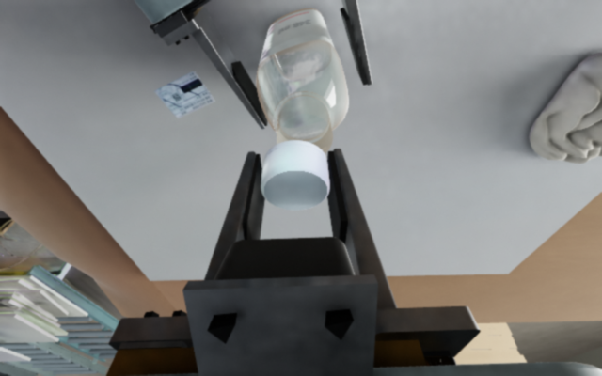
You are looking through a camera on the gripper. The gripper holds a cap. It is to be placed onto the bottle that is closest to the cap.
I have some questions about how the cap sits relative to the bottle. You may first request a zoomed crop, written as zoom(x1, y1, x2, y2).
zoom(220, 100, 350, 230)
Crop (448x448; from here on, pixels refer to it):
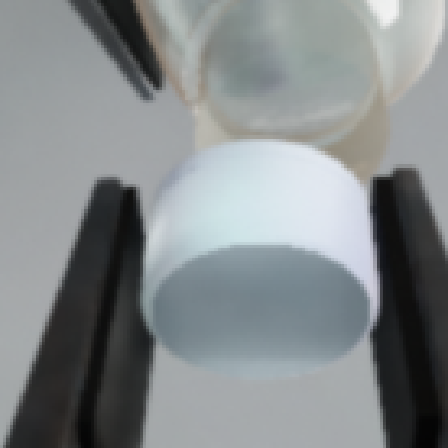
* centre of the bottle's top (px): (292, 137)
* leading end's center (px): (260, 223)
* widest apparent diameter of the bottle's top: 195 px
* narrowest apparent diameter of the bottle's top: 162 px
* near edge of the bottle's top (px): (291, 48)
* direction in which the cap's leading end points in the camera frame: [-0.02, -0.78, 0.63]
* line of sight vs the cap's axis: 46°
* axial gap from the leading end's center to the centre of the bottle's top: 0.0094 m
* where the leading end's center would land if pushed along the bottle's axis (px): (259, 189)

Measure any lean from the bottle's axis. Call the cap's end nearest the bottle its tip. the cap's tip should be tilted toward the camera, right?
no

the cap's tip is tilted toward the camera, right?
yes

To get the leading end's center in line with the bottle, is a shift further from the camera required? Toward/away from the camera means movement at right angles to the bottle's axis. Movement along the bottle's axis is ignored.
no
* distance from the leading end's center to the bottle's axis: 0.0124 m
